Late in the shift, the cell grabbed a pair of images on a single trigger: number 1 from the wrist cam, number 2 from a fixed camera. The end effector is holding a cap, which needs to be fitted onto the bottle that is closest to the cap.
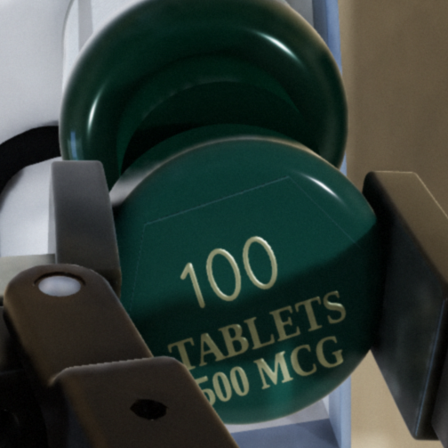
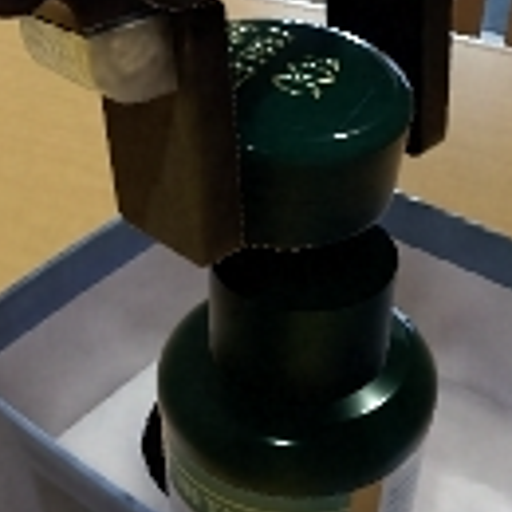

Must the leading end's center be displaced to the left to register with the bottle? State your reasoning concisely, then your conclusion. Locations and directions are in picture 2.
Leading end at (273, 169), bottle at (303, 251)
Gap along the axis ≈ 11.9 mm
Pushed straight on, it lands at (271, 230)
Its miss has a component of 33.2 px to the left
Scale that way ≈ 6.08 px/mm
Offset = 33.2 / 6.08 = 5.5 mm
Answer: No
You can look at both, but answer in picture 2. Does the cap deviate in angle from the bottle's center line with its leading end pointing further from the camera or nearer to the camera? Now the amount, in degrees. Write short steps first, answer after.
Leading end at (273, 169)
10 mm back along its center line: (279, 117)
If it were straight, that would be at (274, 114)
The difference has a component of 3.1 px nearer to the camera
At about 2.97 px/mm, that's 3.1 / 2.97 = 1.0 mm
Its rear end leans asin(1.0 / 10) = 6° that way, so its leading end points further from the camera
Answer: 6° further
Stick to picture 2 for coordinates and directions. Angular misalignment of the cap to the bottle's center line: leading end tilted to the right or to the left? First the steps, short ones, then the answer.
Leading end at (273, 169)
10 mm back along its center line: (279, 117)
If it were straight, that would be at (274, 114)
The difference has a component of 5.0 px to the right
At about 6.49 px/mm, that's 5.0 / 6.49 = 0.8 mm
Its rear end leans asin(0.8 / 10) = 5° that way, so its leading end points to the left
Answer: Left
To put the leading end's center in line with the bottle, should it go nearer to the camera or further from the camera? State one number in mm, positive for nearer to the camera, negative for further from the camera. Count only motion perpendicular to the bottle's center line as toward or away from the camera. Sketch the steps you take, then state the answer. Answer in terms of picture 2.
Picture 2: leading end at (273, 169), bottle at (303, 251)
Picture 1: leading end at (224, 256), bottle at (220, 179)
Let g be the gap along the axis, d the offset away from picture 2's camera, and s the offset to the right in picture 2
s ≈ -5.5 mm
In picture 2 it looks 12.9 mm out along the axis: 0.82 g + 0.58 d + 0.01 s = 12.9
In picture 1 it looks -3.2 mm across the axis (right is positive): -0.93 d - 0.37 s = -3.2
Solving: g = 11.8 mm, d = 5.6 mm
Answer: 5.6
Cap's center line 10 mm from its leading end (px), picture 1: (235, 274)
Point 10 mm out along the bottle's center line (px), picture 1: (228, 201)
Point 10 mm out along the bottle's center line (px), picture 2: (306, 199)
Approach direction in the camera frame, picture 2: [-0.05, 0.80, 0.60]
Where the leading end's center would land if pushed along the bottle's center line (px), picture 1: (215, 227)
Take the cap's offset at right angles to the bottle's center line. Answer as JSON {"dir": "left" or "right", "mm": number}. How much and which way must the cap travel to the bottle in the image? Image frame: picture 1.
{"dir": "right", "mm": 3.0}
